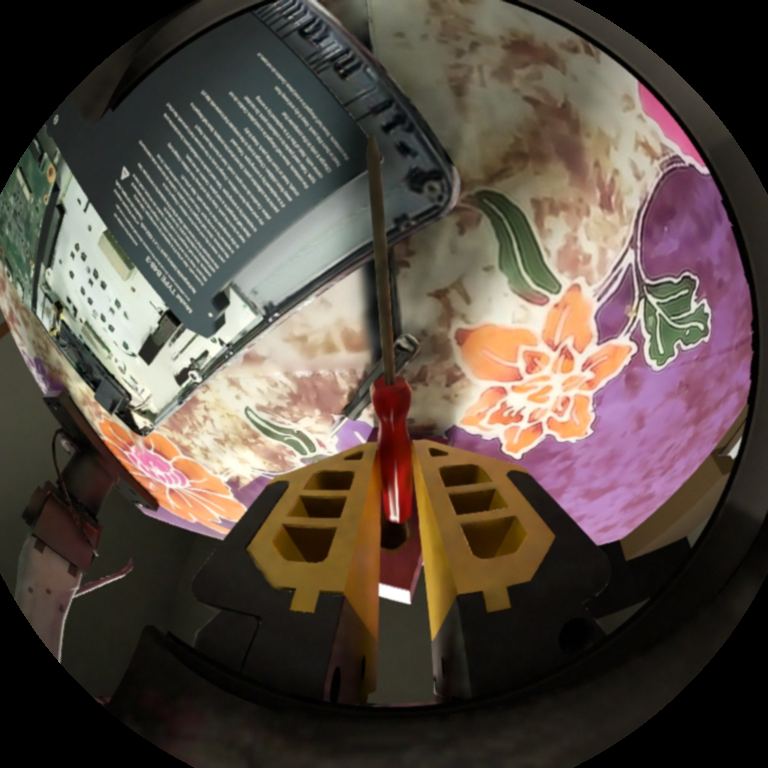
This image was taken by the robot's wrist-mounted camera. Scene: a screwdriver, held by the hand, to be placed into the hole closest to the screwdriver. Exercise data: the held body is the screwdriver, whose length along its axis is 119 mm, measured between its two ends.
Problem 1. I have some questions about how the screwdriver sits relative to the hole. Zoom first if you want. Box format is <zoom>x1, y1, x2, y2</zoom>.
<zoom>340, 440, 470, 570</zoom>
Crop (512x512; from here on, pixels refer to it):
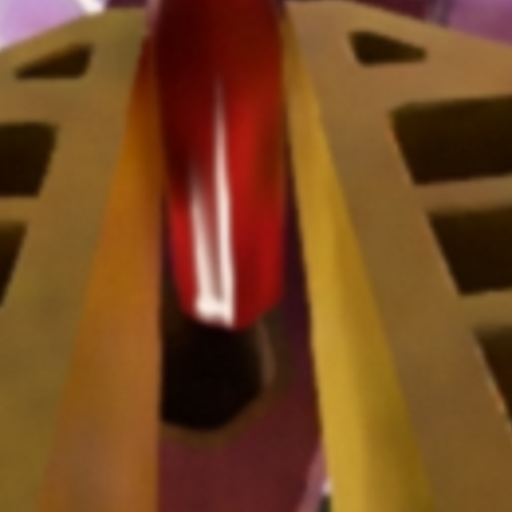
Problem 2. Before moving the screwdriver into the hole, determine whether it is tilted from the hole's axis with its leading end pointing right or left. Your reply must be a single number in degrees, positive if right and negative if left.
-2
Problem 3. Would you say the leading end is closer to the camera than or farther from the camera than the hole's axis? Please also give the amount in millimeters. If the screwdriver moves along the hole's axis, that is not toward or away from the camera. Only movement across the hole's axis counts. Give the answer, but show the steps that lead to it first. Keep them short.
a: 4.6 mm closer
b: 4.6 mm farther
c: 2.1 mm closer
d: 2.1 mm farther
Leading end at (230, 300), hole at (195, 358)
Gap along the axis ≈ 8.3 mm
Pushed straight in, it lands at (234, 334)
Its miss has a component of 18.2 px farther from the camera
Scale that way ≈ 8.62 px/mm
Offset = 18.2 / 8.62 = 2.1 mm
So: d
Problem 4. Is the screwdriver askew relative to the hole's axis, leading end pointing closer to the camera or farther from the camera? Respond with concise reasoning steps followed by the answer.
Leading end at (230, 300)
30 mm back along its center line: (216, 84)
If it were straight, that would be at (211, 131)
The difference has a component of 48.6 px farther from the camera
At about 10.32 px/mm, that's 48.6 / 10.32 = 4.7 mm
Its tail end leans asin(4.7 / 30) = 9° that way, so its leading end points closer to the camera
So: closer
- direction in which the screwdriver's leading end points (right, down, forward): [0.07, 0.87, 0.49]
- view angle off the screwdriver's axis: 35°
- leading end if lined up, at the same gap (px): (189, 325)
